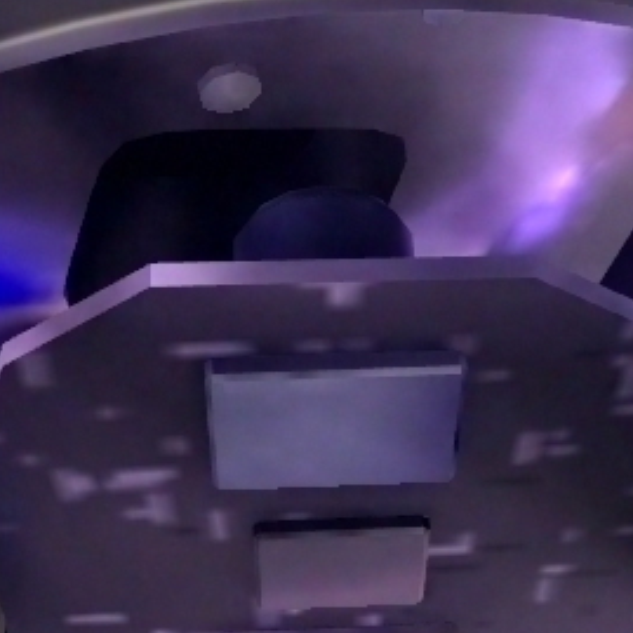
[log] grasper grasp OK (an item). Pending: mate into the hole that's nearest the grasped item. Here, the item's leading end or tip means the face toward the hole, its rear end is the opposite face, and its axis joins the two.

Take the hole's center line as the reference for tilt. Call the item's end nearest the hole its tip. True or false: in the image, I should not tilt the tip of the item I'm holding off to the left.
False

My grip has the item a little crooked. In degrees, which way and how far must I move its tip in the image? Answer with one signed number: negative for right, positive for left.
11°

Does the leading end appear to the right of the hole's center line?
yes

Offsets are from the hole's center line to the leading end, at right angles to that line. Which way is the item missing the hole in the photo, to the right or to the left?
It's missing it to the right.

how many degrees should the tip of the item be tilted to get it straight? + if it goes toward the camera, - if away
+2°

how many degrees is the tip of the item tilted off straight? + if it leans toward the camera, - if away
-2°
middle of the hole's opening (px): (233, 227)
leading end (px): (322, 229)
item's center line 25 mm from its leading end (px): (339, 576)
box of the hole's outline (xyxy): [51, 125, 425, 323]
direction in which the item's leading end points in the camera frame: [-0.05, -0.81, 0.58]
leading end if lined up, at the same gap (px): (238, 249)
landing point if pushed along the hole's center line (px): (315, 207)
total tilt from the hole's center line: 11°
